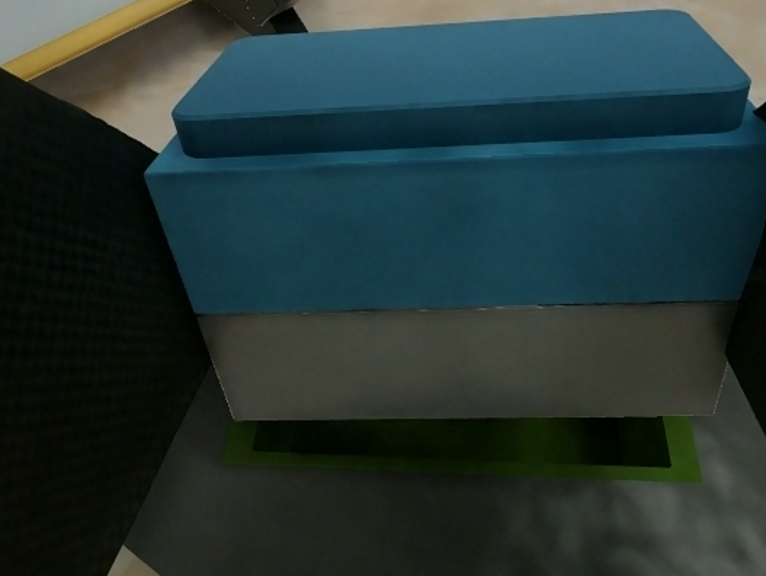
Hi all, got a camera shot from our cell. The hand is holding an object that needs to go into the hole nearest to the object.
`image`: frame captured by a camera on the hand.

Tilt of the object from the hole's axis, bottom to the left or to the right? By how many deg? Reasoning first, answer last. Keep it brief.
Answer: Bottom at [465, 337]
30 mm back along its center line: [456, 160]
If it were straight, that would be at [476, 207]
The difference has a component of 24.3 px to the left
At about 8.35 px/mm, that's 24.3 / 8.35 = 2.9 mm
Its top leans asin(2.9 / 30) = 6° that way, so its bottom points to the right
Answer: right, 6°

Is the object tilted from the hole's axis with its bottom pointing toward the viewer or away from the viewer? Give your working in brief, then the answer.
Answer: If it were straight, the object would be seen about 30° from end-on
It's seen about 47° from end-on
Its top leans 47 - 30 = 17° away from the viewer, so its bottom points toward the viewer
Answer: toward

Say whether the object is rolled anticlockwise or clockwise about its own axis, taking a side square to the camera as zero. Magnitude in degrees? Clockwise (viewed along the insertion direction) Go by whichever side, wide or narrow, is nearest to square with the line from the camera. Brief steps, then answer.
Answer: Across its bottom, its midline runs from [262, 342] to [681, 333]
Square to the camera, that would run from [260, 346] to [679, 328]
So it's rolled about 2° clockwise
Answer: clockwise, 2°

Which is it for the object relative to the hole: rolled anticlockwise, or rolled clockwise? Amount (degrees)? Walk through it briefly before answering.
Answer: Across its bottom, its midline runs from [262, 342] to [681, 333]
Matched to the hole, that would run from [262, 341] to [681, 334]
So it's rolled about 0°
Answer: 0°

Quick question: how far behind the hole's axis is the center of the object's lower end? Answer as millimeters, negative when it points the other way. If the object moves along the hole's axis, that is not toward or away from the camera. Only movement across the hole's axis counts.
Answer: -1.5

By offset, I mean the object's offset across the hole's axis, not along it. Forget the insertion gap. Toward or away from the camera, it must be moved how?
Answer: Away from the camera

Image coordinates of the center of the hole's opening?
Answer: [460, 364]

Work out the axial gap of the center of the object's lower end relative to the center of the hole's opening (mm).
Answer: 11.6 mm

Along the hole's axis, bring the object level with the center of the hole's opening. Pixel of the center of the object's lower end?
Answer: [462, 372]

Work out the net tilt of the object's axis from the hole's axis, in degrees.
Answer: 18°
